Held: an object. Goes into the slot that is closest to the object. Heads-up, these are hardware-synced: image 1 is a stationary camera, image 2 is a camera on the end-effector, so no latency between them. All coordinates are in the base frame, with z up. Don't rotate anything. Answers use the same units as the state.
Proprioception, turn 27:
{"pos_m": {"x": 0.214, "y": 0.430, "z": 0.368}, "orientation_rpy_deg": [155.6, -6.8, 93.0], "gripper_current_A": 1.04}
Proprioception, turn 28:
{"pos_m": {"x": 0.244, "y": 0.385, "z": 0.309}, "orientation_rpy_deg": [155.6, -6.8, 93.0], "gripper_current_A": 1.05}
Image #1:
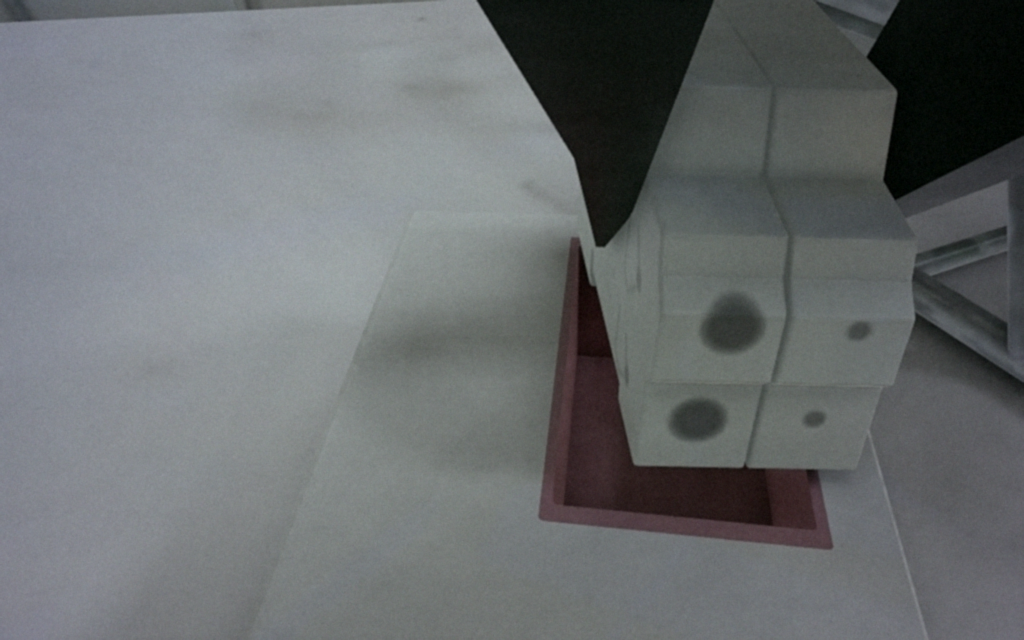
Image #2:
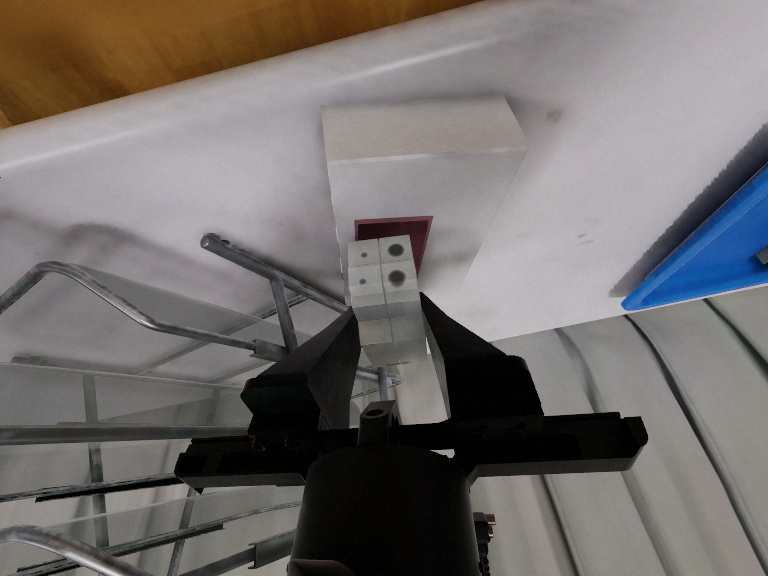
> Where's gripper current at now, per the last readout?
1.05 A
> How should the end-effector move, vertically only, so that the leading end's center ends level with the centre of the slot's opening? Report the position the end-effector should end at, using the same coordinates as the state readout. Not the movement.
{"x": 0.244, "y": 0.385, "z": 0.303}
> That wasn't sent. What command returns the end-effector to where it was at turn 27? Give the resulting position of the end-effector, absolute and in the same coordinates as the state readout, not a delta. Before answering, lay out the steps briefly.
Now at {"x": 0.244, "y": 0.385, "z": 0.309}
Move by {"x": -0.030, "y": 0.045, "z": 0.059}
x: 0.244 - 0.030 = 0.214
y: 0.385 + 0.045 = 0.430
z: 0.309 + 0.059 = 0.368
=> {"x": 0.214, "y": 0.430, "z": 0.368}
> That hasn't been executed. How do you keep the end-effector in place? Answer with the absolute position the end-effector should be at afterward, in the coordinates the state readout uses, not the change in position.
{"x": 0.244, "y": 0.385, "z": 0.309}
